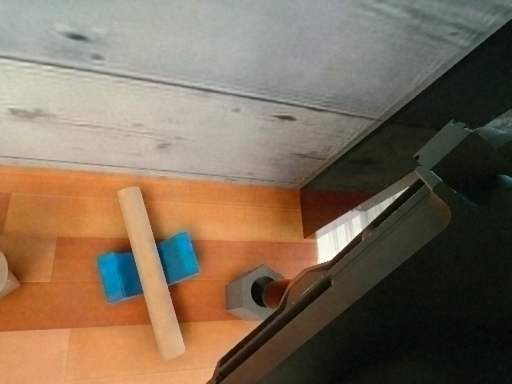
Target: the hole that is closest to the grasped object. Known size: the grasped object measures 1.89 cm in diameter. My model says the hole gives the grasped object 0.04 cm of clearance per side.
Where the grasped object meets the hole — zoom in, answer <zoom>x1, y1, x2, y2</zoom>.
<zoom>230, 250, 330, 350</zoom>
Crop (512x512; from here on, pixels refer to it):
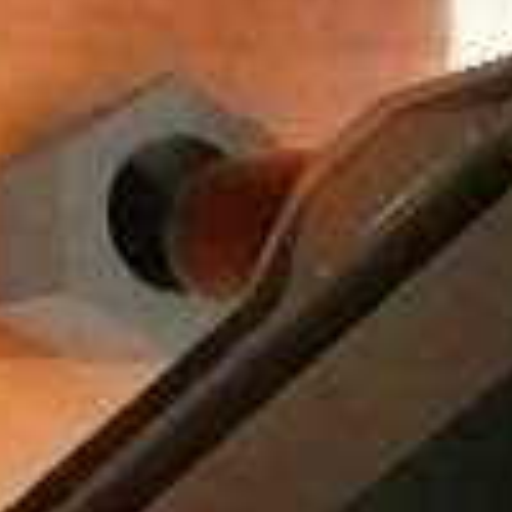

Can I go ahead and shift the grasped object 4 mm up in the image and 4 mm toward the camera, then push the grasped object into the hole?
No. Tilt the grasped object's rear end 2° away from the camera, pivoting on its leading end. Then make that move, and slide it straight in.
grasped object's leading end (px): (226, 235)
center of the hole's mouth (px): (181, 213)
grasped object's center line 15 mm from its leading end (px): (270, 230)
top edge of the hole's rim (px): (164, 135)
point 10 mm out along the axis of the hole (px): (209, 205)
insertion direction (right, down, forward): [-0.32, 0.34, 0.88]
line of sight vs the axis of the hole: 21°
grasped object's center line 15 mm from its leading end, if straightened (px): (273, 225)
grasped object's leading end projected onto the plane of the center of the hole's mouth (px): (217, 237)
